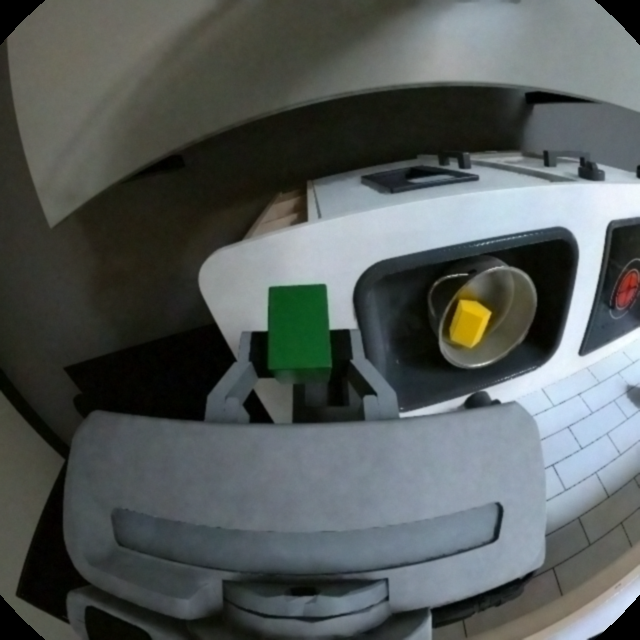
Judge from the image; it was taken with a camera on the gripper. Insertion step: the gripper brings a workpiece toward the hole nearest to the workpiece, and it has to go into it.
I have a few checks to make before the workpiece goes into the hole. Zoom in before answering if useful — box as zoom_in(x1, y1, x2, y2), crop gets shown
zoom_in(190, 240, 410, 460)
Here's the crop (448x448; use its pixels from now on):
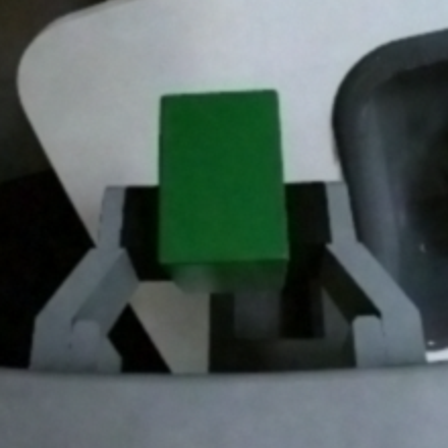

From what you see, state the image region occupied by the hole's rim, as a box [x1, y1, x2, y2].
[234, 228, 325, 338]

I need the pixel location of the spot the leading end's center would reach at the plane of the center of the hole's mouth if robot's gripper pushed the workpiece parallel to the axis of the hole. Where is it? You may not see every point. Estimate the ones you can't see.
[227, 285]

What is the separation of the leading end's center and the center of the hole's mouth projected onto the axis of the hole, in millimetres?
38.2 mm

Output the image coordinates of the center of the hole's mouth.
[278, 281]

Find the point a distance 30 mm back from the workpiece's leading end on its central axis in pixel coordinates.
[222, 183]

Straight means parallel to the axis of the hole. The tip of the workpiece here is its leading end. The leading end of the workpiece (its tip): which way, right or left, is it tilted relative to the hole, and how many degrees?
Right, 2.6°

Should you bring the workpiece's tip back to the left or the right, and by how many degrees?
The left, 2.6°

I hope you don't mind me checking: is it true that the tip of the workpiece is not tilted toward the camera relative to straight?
Yes

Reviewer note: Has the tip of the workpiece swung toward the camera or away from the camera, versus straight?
The tip has swung 16.2° away from the camera.

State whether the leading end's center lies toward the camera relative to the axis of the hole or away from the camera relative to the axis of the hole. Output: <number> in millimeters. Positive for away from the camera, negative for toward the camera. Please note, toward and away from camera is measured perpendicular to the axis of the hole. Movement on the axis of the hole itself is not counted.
-3.8

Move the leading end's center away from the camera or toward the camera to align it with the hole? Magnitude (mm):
away, 3.8 mm

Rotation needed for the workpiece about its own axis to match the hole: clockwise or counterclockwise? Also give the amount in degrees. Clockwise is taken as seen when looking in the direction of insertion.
clockwise, 1.8°

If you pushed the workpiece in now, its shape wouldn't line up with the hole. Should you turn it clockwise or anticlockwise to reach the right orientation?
Turn it clockwise.

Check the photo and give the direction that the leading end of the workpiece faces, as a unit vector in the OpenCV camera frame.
[0.00, 0.37, 0.93]

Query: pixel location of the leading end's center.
[230, 222]
